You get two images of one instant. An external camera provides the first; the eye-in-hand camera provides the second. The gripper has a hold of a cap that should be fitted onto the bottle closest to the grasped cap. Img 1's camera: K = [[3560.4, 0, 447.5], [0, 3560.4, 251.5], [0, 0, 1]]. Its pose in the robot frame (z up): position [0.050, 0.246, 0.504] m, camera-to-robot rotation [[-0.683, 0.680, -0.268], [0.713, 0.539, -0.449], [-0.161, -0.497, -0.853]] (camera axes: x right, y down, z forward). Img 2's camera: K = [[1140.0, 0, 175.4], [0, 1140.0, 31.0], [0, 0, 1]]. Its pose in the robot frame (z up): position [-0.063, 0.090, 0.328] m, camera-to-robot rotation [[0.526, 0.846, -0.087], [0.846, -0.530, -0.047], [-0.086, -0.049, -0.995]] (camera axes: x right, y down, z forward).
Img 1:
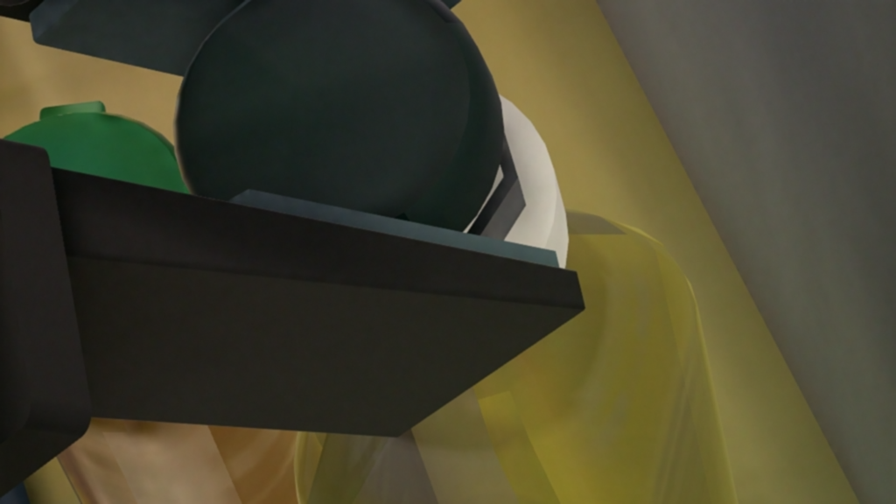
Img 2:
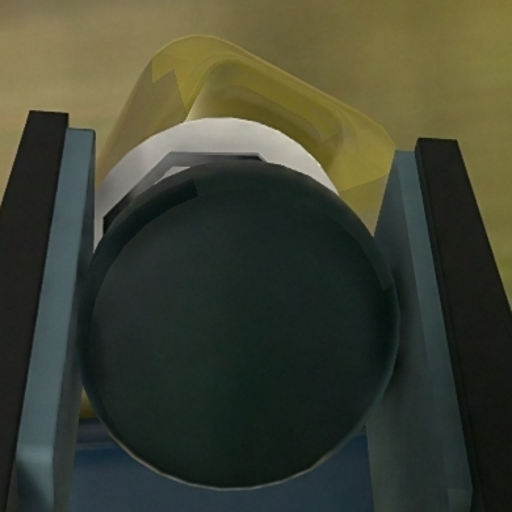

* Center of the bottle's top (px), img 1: (388, 171)
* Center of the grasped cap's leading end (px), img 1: (346, 143)
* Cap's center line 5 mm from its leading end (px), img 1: (334, 122)
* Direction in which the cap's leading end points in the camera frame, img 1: [0.21, 0.40, 0.89]
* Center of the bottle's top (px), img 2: (211, 265)
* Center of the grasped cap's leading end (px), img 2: (233, 311)
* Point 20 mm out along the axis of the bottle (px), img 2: (200, 296)
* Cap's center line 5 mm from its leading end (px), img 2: (236, 325)
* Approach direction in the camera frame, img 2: [0.09, 0.05, 1.00]
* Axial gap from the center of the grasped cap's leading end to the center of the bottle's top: 12 mm
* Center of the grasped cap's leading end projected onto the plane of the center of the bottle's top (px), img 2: (237, 291)
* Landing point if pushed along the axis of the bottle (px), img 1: (367, 203)
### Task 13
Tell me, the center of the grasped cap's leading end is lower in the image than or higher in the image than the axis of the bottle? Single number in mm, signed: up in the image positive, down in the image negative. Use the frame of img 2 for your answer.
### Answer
-3
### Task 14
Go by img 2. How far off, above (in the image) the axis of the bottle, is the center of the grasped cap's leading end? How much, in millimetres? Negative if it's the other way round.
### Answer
-3
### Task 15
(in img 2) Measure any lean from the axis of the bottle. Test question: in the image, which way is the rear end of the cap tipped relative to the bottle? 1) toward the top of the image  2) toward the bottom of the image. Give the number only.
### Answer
2
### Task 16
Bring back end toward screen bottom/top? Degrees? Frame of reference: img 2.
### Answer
Toward screen top, 4°
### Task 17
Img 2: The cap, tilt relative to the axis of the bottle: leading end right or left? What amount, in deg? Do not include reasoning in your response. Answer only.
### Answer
Left, 5°
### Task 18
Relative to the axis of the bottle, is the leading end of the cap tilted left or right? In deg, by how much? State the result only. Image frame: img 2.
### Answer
Left, 5°
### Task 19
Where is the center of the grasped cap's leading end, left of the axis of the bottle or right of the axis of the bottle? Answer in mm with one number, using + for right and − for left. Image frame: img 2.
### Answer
3
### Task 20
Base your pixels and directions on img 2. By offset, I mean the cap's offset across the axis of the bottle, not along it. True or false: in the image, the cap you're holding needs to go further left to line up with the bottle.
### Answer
True
